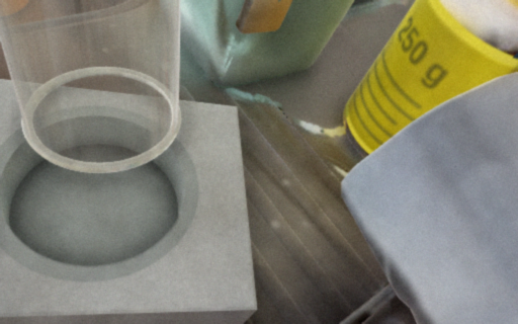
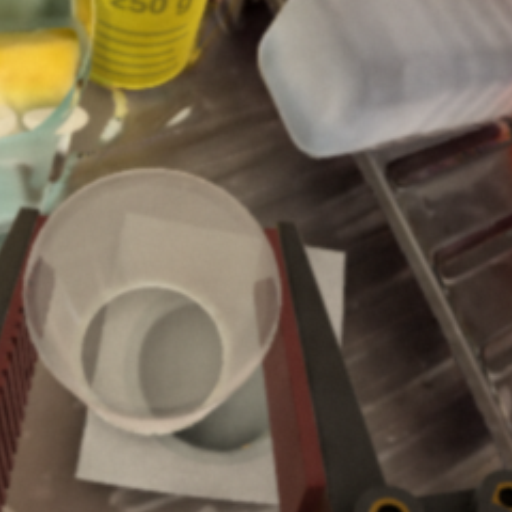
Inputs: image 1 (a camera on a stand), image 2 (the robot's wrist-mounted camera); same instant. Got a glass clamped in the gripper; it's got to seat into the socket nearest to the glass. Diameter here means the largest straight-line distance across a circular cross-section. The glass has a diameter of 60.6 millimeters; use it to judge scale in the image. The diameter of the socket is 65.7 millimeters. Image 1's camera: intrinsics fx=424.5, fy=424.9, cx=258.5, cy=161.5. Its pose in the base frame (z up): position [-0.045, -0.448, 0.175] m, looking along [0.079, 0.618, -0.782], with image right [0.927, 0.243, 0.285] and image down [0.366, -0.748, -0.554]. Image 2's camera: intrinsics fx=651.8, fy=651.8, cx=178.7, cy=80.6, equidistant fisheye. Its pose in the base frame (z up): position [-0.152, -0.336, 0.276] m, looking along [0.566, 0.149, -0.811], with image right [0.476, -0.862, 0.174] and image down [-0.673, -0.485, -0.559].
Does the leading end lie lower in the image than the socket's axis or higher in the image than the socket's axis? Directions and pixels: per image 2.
Higher
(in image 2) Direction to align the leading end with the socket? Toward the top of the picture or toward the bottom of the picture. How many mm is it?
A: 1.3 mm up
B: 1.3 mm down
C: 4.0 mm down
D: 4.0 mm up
C
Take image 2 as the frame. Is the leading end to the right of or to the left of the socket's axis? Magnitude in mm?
Left, 28.1 mm
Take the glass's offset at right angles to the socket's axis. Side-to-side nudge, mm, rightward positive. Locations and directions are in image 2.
28.1 mm
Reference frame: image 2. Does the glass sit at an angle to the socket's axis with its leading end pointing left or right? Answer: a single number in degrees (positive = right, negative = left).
8
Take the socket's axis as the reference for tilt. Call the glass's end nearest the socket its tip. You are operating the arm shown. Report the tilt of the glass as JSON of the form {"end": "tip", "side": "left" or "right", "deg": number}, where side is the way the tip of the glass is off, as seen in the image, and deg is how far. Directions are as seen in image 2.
{"end": "tip", "side": "right", "deg": 8}
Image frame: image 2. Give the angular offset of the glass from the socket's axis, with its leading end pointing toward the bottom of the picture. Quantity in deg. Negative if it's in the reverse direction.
-5
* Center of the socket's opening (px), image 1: [98, 182]
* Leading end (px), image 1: [105, 117]
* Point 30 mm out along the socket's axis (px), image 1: [97, 135]
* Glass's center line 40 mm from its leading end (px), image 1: [95, 31]
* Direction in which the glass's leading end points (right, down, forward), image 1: [-0.17, 0.66, 0.73]
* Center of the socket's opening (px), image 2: [222, 368]
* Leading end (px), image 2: [152, 355]
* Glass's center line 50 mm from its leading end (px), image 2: [152, 338]
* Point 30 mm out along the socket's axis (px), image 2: [243, 355]
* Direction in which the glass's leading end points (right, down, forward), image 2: [-0.04, 0.50, 0.87]
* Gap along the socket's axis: 4.5 mm
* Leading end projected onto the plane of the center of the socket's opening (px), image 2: [150, 357]
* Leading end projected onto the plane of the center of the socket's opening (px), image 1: [105, 124]
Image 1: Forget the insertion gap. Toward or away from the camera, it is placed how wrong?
Too far away from the camera
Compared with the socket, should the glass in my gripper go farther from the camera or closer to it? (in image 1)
It should go closer to the camera.
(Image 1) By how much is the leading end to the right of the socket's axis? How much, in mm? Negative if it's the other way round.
2.8
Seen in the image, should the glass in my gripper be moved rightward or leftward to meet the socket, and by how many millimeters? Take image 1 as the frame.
Leftward, 2.8 mm
